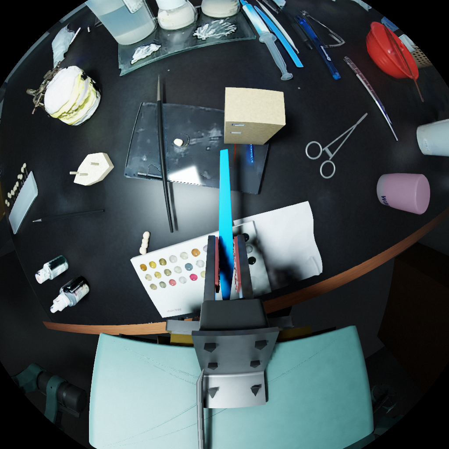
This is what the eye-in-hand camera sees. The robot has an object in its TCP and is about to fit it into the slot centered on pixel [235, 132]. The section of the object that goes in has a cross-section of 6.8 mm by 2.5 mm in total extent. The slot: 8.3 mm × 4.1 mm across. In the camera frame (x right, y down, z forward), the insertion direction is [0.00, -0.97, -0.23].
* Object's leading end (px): (224, 149)
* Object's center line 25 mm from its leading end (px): (224, 181)
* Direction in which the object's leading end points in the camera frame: [-0.02, -0.98, -0.22]
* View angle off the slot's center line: 74 deg
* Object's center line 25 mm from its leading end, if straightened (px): (224, 181)
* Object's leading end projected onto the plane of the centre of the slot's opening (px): (224, 133)

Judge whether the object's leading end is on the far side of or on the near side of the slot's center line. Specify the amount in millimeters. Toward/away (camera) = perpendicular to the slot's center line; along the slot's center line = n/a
Can't tell exactly from this view: probably between 2.0 mm to the near side and 10.0 mm to the far side. I'd look again from closer, or from another side.

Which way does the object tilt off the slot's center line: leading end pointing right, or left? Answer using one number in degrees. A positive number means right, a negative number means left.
-1

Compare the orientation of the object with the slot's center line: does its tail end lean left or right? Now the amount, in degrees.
Right, 1 deg

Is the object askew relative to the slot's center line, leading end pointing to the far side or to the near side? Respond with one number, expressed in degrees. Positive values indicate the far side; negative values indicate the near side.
1

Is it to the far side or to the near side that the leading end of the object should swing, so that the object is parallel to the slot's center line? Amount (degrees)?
Near side, 1 deg

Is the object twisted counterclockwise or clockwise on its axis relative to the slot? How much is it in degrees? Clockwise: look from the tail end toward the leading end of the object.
Unclear from this view: probably between 20 deg clockwise and 33 deg counterclockwise. I'd look again from closer, or from another side.

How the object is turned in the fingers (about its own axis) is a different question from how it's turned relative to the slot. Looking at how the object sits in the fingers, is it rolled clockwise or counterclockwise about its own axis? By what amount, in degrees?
Can't tell exactly from this view: probably between 23 deg clockwise and 30 deg counterclockwise. I'd look again from closer, or from another side.
